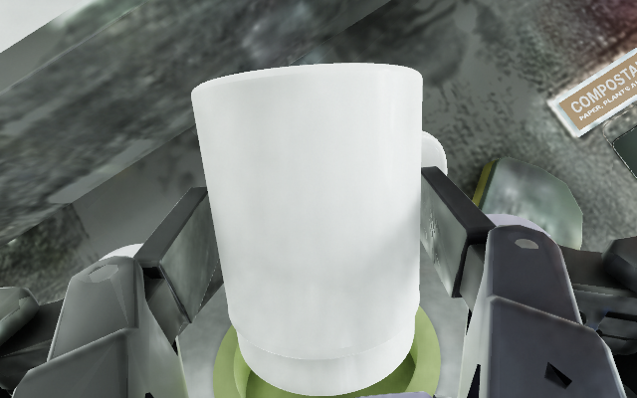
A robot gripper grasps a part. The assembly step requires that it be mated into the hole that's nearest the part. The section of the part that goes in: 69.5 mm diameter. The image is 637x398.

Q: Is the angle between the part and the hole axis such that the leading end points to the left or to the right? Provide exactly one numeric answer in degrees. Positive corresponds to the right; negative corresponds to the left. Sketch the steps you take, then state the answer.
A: Leading end at (325, 320)
50 mm back along its center line: (315, 198)
If it were straight, that would be at (305, 204)
The difference has a component of 11.1 px to the right
At about 2.91 px/mm, that's 11.1 / 2.91 = 3.8 mm
Its back end leans asin(3.8 / 50) = 4° that way, so its leading end points to the left
Final answer: -4
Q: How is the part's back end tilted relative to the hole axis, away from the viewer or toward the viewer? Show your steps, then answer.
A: If it were straight, the part would be seen about 47° from end-on
It's seen about 52° from end-on
Its back end leans 52 - 47 = 5° away from the viewer, so its leading end points toward the viewer
Final answer: Away
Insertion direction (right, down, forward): [0.14, 0.93, 0.34]
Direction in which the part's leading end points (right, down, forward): [0.07, 0.97, 0.25]
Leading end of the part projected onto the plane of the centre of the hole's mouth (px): (327, 333)
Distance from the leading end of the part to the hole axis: 1.9 mm
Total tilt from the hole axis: 7°
